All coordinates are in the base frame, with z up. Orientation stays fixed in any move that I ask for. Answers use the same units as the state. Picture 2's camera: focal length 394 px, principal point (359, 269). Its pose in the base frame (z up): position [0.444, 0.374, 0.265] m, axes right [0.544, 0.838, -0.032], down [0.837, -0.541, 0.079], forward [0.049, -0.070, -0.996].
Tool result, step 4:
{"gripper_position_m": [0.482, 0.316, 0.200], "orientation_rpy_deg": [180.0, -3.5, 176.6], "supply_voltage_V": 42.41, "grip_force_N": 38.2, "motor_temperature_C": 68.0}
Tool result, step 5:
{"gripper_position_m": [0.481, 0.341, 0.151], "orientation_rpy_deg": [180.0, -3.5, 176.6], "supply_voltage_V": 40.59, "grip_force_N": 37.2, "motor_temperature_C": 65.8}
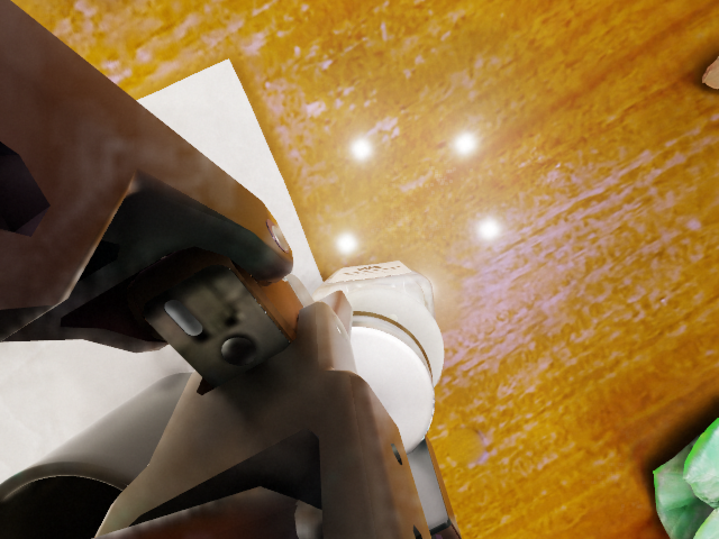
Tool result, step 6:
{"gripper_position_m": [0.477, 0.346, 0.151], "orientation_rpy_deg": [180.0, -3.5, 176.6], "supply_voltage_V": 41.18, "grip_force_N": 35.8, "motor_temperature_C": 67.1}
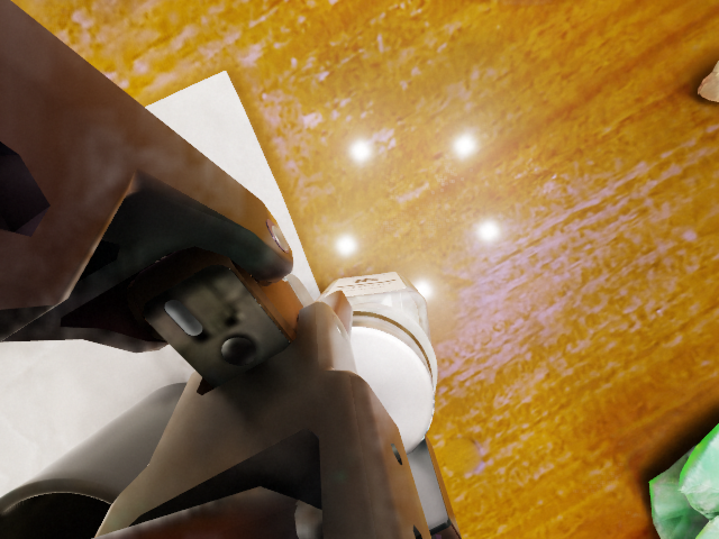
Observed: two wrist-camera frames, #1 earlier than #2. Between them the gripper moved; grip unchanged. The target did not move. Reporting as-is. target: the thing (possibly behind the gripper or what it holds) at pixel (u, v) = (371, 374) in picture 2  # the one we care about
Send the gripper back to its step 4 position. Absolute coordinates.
[0.482, 0.316, 0.200]
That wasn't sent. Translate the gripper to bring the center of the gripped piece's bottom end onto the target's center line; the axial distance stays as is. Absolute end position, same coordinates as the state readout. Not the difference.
[0.478, 0.350, 0.151]
